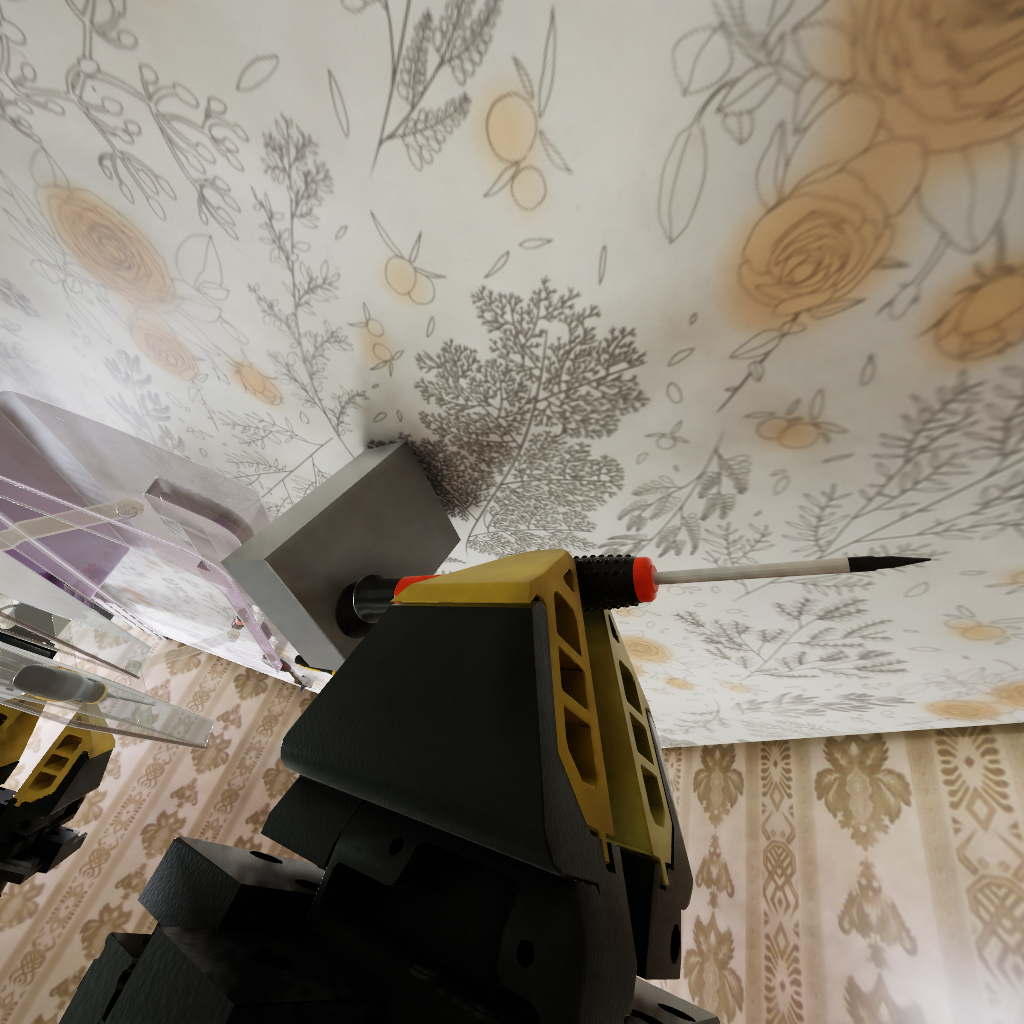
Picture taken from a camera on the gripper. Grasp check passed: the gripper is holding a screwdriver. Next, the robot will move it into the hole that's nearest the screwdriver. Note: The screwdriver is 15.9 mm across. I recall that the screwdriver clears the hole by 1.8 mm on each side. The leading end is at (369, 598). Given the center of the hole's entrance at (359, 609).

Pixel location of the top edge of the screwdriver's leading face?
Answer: (370, 574)

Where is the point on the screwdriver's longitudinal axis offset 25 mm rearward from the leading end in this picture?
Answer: (426, 594)

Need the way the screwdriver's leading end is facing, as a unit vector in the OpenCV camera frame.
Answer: [-0.85, 0.14, 0.50]

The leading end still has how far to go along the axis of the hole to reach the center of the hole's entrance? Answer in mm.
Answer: 8.4 mm

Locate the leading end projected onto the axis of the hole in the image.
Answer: (375, 610)

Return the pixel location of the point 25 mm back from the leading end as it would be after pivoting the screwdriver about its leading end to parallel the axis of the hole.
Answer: (423, 600)

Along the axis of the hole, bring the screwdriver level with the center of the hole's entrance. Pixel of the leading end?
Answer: (353, 598)

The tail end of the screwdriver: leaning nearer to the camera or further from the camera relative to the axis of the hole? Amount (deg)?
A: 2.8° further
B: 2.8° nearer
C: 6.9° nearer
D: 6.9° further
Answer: A

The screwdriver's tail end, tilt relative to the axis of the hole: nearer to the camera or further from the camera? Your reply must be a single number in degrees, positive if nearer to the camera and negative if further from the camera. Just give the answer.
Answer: -2.8

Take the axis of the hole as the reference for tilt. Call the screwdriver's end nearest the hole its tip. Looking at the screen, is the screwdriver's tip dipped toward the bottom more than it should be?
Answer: Yes

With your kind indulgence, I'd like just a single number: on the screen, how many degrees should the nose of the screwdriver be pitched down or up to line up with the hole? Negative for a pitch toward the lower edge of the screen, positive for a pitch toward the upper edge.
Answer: +4.0°

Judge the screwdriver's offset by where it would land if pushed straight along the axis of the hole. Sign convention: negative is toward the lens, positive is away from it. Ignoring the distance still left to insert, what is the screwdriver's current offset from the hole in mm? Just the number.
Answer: -3.1

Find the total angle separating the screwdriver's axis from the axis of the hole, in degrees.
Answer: 4.9°
